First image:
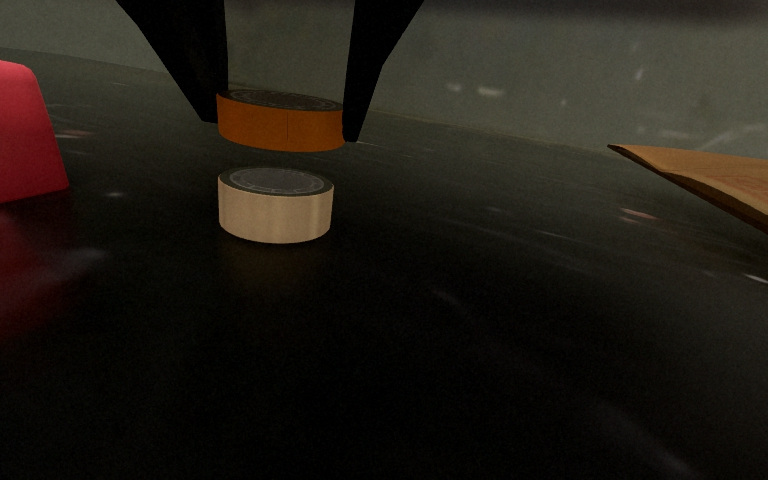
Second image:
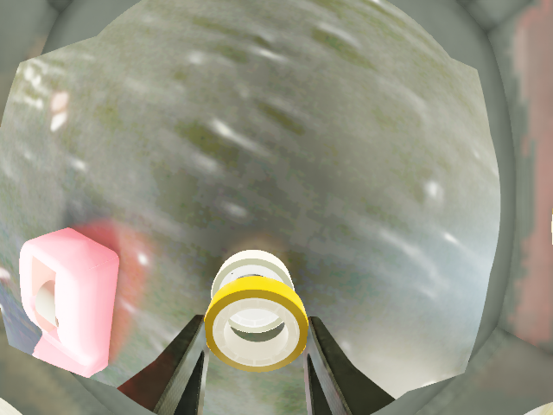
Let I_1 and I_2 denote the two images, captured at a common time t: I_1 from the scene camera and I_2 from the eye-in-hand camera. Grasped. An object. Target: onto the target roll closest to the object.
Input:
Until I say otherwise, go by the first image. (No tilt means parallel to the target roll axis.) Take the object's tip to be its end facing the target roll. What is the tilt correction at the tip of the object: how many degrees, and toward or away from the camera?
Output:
4° toward the camera

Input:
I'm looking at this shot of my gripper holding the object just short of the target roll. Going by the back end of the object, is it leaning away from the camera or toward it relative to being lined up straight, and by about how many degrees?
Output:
Toward the camera, 4°

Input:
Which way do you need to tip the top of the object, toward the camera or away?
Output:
away

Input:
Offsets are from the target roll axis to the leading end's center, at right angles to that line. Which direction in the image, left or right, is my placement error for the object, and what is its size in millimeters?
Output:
Right, 1.5 mm

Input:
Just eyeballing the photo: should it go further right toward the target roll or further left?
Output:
It should go further left.

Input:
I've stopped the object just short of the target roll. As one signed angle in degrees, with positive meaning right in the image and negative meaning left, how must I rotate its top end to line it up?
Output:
2°

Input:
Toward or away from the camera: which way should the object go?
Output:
Away from the camera

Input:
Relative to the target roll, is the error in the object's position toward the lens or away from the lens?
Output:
Toward the lens

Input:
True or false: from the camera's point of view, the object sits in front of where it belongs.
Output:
True
